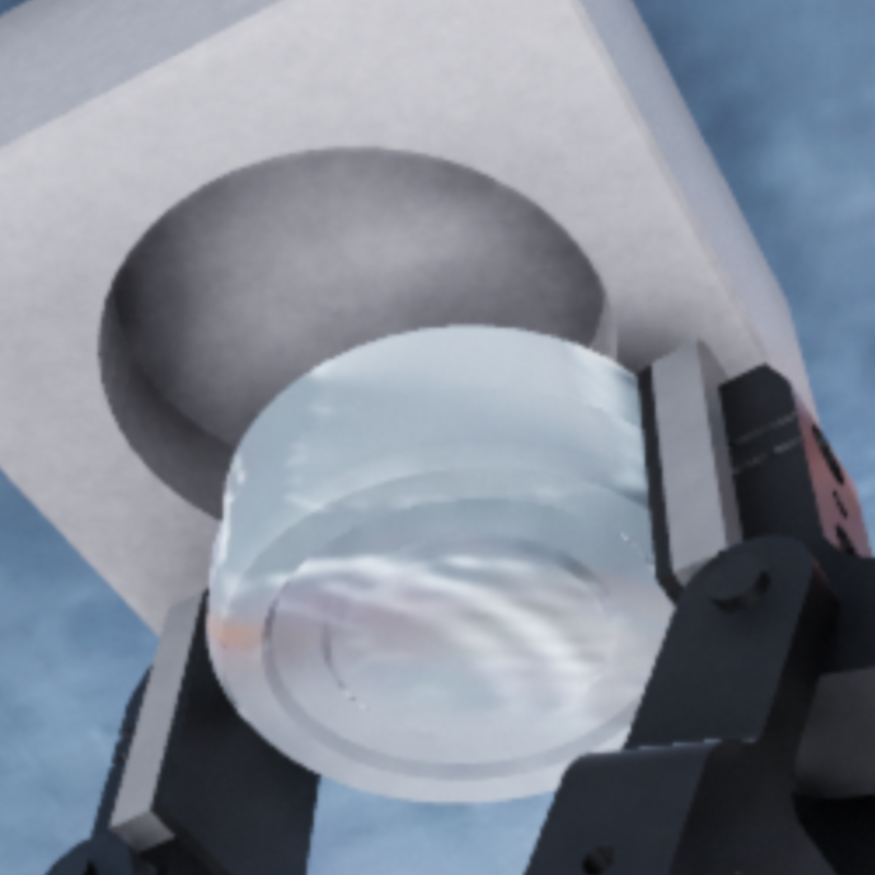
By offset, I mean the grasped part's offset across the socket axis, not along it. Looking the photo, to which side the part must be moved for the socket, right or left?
Left

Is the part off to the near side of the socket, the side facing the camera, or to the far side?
far
